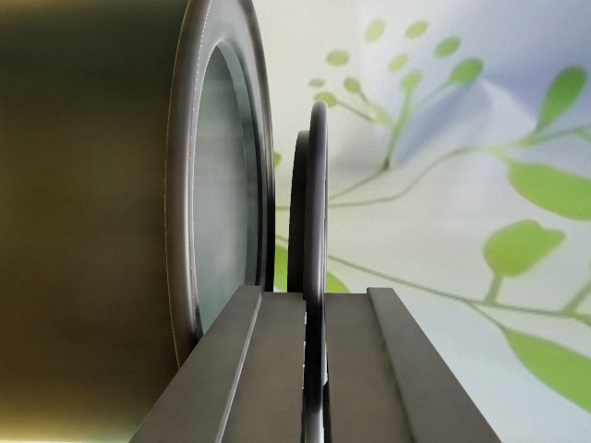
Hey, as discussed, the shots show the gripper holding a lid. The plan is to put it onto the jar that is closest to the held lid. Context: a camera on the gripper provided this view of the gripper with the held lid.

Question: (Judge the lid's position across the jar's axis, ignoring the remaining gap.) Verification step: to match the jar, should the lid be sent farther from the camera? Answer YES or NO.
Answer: NO
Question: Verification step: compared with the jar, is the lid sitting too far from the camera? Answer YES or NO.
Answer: YES
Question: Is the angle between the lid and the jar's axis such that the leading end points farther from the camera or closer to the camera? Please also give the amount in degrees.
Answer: 0°
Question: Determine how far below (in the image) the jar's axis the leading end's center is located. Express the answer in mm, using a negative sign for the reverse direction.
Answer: +15.9
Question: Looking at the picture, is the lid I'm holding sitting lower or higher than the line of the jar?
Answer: lower
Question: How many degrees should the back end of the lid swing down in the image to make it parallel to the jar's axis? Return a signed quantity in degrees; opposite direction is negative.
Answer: -1
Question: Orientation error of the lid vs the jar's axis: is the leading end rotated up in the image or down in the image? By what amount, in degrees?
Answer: Up, 1°
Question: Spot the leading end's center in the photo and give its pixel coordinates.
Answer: (299, 277)
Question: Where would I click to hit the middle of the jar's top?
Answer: (250, 211)
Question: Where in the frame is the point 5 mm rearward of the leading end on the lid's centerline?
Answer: (319, 278)
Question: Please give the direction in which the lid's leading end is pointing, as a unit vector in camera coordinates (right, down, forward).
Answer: [-1.00, -0.02, 0.07]
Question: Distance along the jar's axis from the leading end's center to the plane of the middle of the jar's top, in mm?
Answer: 10.7 mm
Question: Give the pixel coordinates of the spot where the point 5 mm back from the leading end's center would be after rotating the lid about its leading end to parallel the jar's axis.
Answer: (319, 277)
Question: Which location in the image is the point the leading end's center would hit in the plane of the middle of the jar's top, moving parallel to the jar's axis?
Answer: (257, 277)
